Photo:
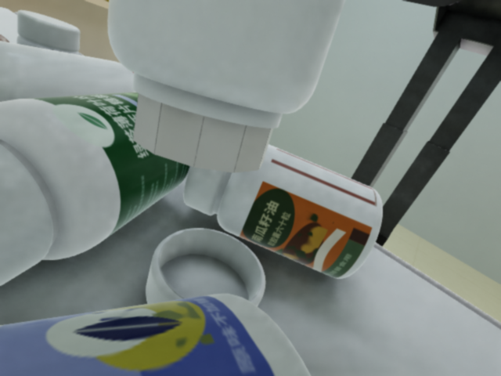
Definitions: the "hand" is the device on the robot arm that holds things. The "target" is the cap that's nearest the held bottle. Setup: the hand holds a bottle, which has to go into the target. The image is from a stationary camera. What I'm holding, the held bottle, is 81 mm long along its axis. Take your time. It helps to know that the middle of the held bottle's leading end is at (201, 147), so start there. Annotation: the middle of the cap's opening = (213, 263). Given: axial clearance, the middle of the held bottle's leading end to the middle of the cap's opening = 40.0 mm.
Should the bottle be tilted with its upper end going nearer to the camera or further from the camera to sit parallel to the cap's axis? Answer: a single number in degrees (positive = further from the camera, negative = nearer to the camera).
-5
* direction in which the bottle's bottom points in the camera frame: [-0.26, 0.90, 0.35]
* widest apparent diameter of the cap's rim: 105 px
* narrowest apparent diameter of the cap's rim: 75 px
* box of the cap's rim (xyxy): [159, 229, 261, 309]
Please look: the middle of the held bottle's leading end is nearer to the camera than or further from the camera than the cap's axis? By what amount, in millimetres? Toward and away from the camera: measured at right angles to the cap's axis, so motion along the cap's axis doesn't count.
nearer, 2.8 mm
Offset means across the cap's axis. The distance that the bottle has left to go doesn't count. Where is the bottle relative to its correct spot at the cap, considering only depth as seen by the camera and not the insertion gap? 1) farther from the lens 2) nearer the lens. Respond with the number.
2
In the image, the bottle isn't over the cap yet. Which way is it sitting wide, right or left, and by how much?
Left, 14.5 mm
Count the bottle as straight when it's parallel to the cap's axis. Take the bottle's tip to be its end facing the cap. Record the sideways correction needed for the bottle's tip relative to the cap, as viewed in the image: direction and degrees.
Left, 5°
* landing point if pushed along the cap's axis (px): (169, 256)
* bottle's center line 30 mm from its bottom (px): (228, 20)
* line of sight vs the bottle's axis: 75 degrees
